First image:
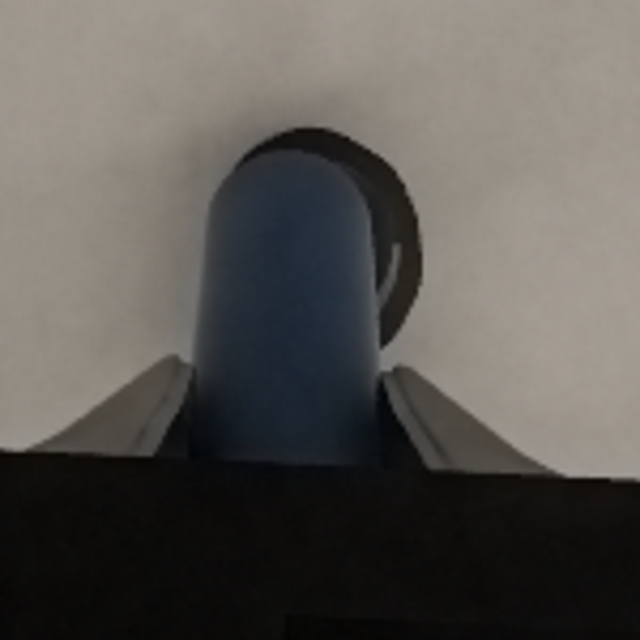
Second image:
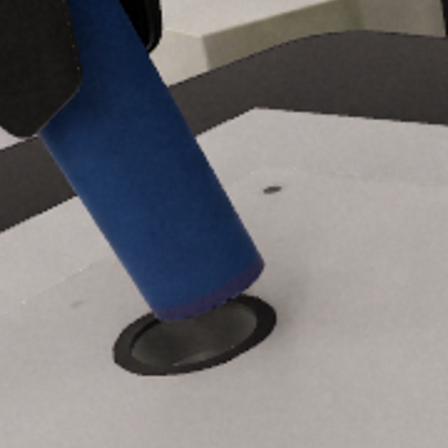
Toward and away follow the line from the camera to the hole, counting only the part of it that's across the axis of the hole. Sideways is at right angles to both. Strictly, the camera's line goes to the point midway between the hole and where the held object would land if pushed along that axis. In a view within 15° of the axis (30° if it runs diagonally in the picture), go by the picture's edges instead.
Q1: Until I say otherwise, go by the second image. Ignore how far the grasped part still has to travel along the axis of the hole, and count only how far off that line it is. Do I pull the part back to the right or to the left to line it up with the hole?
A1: left

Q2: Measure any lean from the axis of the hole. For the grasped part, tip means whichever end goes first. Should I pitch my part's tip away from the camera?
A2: Yes.

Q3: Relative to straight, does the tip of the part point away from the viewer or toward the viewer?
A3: toward

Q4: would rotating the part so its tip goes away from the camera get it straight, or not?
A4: yes

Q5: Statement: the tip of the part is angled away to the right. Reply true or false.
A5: true
